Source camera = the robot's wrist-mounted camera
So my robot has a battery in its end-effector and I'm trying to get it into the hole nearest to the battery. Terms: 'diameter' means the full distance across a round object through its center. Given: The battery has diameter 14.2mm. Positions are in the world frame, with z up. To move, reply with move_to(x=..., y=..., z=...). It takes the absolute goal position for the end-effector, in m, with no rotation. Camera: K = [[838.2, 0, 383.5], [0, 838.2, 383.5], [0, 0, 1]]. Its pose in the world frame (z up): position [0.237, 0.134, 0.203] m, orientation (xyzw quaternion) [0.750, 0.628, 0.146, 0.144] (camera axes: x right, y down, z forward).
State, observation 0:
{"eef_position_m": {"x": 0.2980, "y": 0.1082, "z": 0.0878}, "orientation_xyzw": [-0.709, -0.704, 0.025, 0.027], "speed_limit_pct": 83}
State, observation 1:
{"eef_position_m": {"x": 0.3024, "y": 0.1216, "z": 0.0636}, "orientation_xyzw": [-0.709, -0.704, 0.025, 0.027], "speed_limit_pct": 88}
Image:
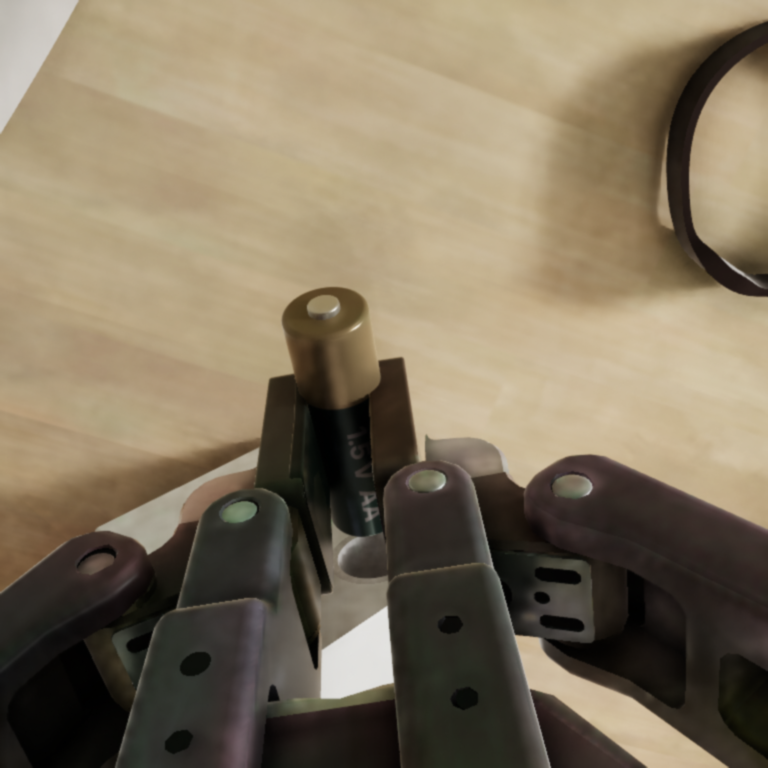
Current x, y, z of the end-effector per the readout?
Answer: {"x": 0.3024, "y": 0.1216, "z": 0.0636}
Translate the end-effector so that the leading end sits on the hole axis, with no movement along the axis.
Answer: move_to(x=0.3024, y=0.1218, z=0.0638)
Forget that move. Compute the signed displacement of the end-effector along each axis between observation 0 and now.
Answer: {"x": 0.0044, "y": 0.0134, "z": -0.0242}
